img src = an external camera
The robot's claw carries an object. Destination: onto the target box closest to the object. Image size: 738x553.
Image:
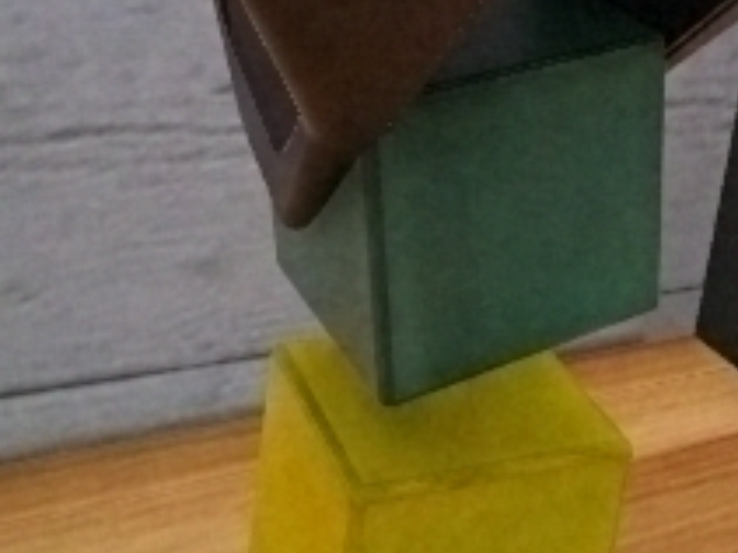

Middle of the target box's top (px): [452, 389]
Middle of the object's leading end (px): [466, 289]
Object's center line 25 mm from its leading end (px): [457, 63]
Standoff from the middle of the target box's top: 11 mm
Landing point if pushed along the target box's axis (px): [451, 390]
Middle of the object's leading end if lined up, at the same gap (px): [467, 288]
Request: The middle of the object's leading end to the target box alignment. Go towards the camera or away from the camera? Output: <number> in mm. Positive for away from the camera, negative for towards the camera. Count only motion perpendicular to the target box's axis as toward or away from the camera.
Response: 0
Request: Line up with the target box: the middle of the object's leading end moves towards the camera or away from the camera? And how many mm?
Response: 0 mm
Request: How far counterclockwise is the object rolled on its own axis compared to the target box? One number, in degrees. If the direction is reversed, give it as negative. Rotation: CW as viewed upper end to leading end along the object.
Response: 5
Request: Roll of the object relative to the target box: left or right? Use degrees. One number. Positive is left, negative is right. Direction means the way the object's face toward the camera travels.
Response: -5
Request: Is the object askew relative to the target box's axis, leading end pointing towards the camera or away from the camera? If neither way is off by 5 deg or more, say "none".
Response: Away
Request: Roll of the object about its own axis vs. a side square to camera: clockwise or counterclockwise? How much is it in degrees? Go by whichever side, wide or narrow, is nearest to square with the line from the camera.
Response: Counterclockwise, 24 deg
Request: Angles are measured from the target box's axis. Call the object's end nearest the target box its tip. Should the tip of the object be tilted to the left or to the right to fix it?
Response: The tip should be tilted to the left.
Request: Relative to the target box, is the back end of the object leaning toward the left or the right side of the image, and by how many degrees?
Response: Toward the left side, 9 degrees
